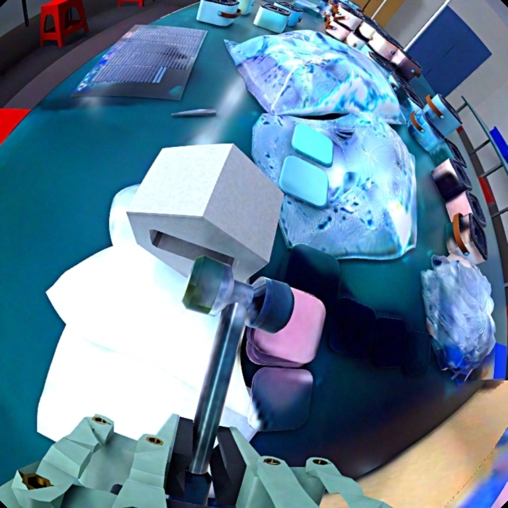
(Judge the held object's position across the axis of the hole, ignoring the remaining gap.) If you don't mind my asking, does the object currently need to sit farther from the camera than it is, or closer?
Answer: farther
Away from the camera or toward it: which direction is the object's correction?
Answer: Away from the camera.
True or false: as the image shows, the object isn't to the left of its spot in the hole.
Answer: True
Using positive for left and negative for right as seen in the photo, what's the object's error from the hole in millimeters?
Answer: -32.8 mm
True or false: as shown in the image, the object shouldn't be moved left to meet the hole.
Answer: False
